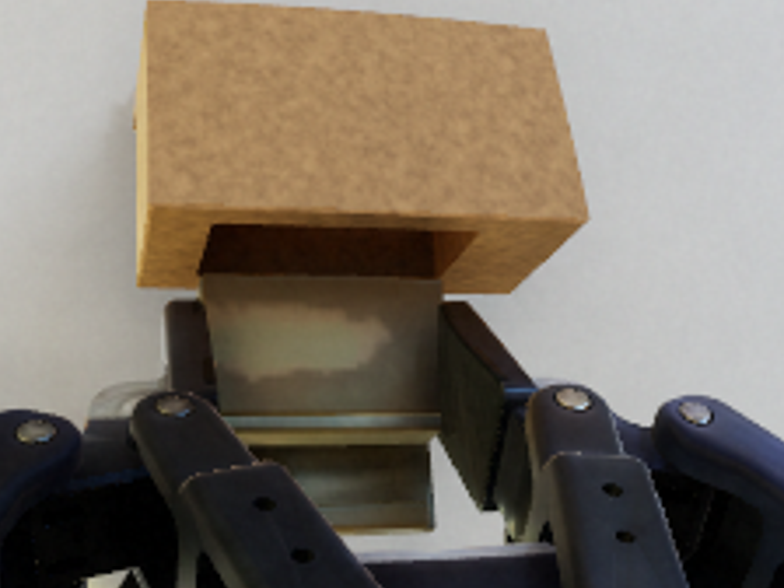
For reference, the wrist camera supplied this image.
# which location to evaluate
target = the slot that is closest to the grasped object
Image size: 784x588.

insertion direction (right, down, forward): [-0.01, -0.93, 0.36]
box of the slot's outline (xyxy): [196, 223, 481, 281]
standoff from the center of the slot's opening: 3.5 mm

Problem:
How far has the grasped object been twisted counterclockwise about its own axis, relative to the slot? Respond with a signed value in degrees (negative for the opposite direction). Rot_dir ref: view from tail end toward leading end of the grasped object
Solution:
1
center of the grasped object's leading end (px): (314, 294)
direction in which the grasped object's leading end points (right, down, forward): [0.00, -0.92, 0.38]

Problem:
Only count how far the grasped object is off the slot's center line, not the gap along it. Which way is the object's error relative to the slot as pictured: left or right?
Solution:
Left

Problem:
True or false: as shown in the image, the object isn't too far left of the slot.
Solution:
False
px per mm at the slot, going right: 5.8
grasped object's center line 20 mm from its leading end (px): (321, 401)

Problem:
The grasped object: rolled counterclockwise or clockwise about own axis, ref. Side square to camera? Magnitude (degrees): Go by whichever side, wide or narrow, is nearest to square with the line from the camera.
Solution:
clockwise, 13°
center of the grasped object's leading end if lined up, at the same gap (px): (336, 273)

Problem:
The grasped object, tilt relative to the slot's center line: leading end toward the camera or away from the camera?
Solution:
away
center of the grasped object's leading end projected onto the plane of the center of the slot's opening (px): (312, 276)
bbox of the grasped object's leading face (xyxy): [190, 270, 443, 315]

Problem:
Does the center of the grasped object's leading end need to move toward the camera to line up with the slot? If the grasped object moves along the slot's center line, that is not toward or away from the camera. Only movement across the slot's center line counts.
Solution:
yes

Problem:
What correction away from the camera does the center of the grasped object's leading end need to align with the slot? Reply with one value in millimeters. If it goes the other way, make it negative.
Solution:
-9.4
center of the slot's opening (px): (335, 254)
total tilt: 2°
